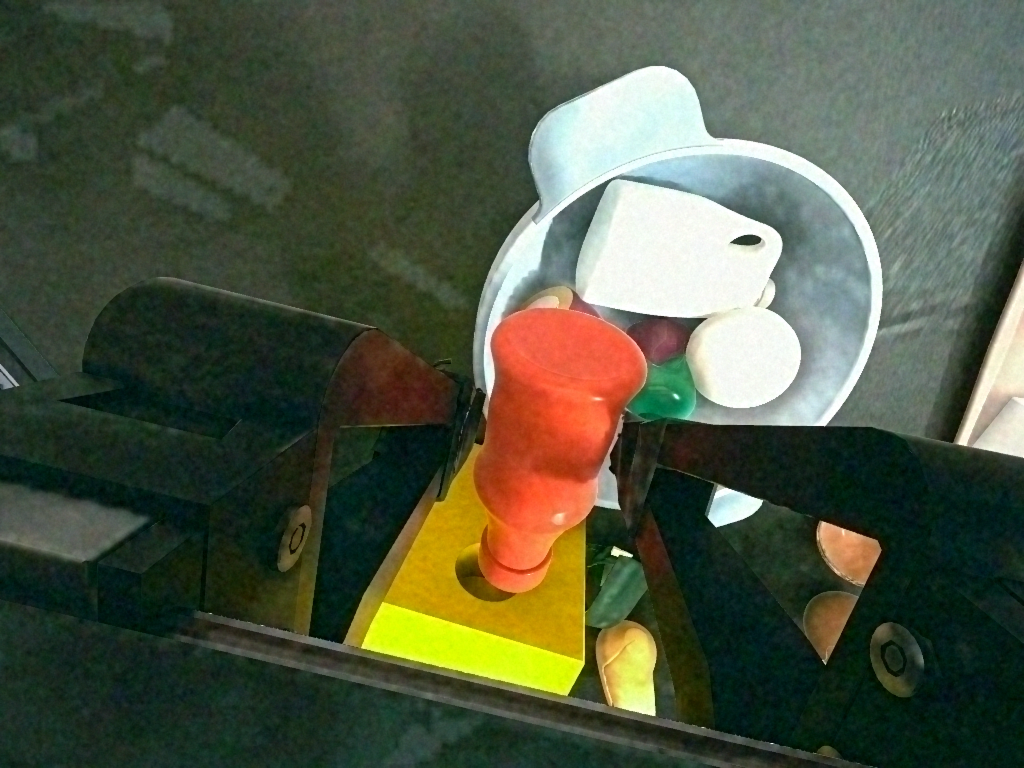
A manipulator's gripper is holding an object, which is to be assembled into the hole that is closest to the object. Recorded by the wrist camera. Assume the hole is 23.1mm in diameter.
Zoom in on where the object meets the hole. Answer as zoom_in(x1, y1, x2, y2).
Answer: zoom_in(310, 280, 740, 710)
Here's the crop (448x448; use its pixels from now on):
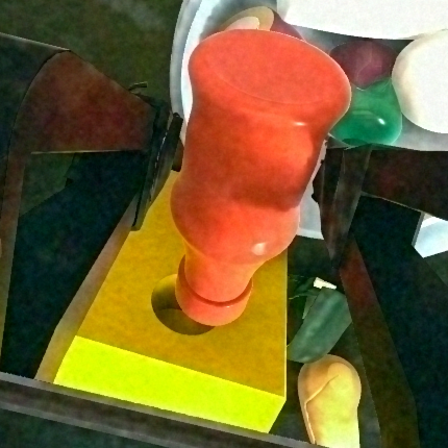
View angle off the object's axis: 34.8 degrees
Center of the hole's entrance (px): [187, 302]
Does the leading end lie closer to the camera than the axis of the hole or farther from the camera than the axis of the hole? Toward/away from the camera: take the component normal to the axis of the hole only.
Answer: Closer
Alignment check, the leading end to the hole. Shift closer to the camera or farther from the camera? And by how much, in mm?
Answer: Farther, 11 mm
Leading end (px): [210, 293]
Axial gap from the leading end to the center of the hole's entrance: 20 mm
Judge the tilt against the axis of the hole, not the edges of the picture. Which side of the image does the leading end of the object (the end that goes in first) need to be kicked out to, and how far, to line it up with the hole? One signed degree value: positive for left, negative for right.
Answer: 3.1°
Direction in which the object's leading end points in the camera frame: [-0.16, 0.80, 0.58]
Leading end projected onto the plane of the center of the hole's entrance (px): [194, 339]
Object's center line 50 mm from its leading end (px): [246, 161]
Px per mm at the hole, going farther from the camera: 2.5
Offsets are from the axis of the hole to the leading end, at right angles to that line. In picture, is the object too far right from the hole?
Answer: Yes
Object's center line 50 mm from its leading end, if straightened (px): [263, 148]
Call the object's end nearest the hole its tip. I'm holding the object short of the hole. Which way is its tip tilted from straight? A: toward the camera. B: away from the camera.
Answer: B
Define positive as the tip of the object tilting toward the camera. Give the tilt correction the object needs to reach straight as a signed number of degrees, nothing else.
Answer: 7.5
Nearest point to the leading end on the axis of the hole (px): [201, 258]
